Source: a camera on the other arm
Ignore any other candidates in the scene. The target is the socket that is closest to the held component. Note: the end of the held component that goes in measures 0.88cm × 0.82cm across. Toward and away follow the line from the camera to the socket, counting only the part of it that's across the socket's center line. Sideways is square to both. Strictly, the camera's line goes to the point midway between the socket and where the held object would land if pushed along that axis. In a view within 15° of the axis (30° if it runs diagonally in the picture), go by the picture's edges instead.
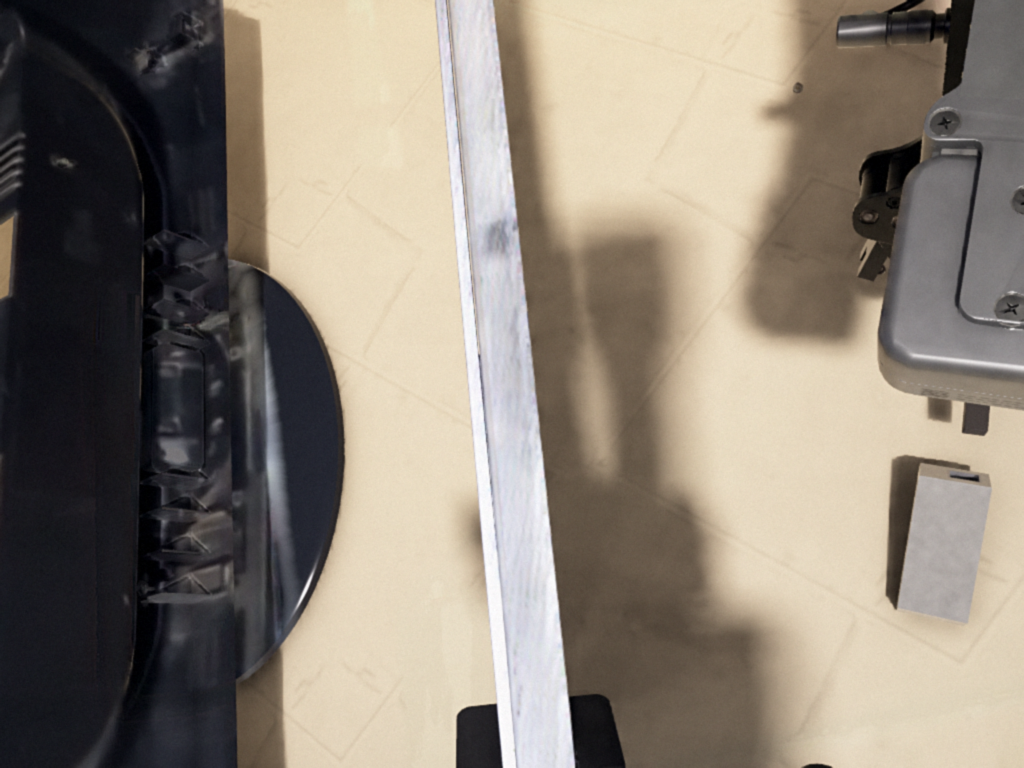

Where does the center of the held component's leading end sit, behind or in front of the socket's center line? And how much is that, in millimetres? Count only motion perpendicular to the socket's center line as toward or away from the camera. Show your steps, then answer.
Leading end at (974, 432), socket at (964, 476)
Gap along the axis ≈ 17.8 mm
Pushed straight in, it lands at (966, 480)
Its miss has a component of 3.7 px toward the viewer
Scale that way ≈ 0.65 px/mm
Offset = 3.7 / 0.65 = 5.7 mm
So: in front, 5.7 mm

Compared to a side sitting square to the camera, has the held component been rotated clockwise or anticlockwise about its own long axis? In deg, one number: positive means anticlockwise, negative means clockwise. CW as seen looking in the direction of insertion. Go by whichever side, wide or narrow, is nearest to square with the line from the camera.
5

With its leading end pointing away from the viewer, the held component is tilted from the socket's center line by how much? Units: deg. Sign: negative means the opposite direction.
-22
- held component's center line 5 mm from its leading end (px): (975, 419)
